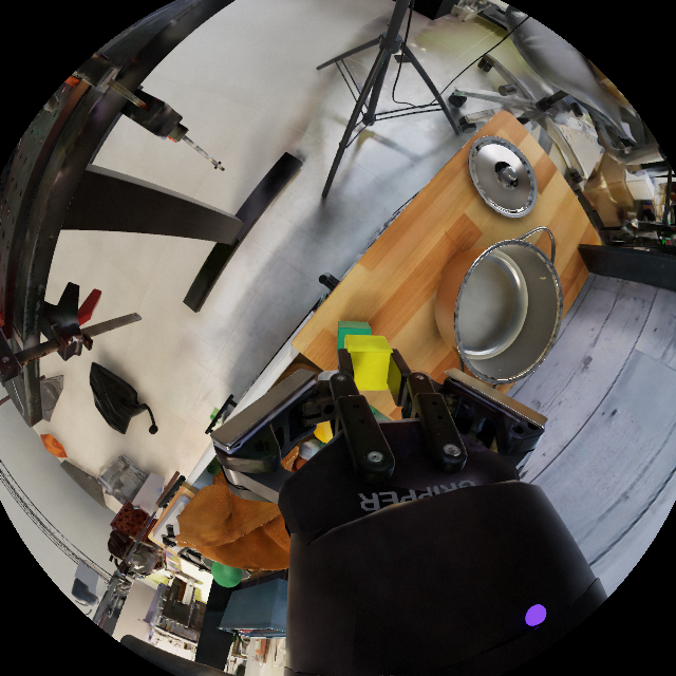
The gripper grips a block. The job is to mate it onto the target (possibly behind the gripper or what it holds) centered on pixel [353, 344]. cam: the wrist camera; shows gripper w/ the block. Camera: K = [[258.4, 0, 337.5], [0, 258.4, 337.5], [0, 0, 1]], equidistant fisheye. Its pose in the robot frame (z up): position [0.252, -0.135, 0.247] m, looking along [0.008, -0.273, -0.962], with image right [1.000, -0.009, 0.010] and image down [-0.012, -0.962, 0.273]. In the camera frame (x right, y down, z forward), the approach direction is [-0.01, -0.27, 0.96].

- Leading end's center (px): (363, 353)
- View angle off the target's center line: 18°
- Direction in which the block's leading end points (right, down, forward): [-0.04, -0.36, 0.93]
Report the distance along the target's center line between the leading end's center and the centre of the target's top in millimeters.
Unclear from this far: probably 27 to 51 mm. A closer look would help.
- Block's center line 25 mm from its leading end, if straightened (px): (367, 365)
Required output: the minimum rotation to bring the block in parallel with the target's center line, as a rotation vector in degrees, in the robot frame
[-6, -1, 0]
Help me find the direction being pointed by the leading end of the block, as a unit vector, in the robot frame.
[-0.03, 0.10, -0.99]
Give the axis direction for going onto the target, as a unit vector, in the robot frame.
[0.00, 0.00, -1.00]
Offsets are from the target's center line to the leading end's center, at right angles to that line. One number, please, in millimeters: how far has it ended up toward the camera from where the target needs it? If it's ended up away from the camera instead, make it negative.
+3 mm
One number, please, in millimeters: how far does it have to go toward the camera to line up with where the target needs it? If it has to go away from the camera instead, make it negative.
-3 mm
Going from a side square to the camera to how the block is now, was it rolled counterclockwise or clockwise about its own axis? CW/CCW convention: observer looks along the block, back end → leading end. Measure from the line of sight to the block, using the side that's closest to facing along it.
Clockwise
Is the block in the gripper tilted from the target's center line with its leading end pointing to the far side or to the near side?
Near side
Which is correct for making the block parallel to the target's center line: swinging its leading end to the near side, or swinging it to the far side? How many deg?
Far side, 6°
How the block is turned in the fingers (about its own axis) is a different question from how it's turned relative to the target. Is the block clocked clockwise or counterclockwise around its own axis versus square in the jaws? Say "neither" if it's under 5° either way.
neither
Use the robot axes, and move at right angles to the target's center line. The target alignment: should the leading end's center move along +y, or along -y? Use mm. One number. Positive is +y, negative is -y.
-4
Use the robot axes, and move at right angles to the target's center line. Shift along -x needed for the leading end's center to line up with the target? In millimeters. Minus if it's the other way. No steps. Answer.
4
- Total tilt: 6°
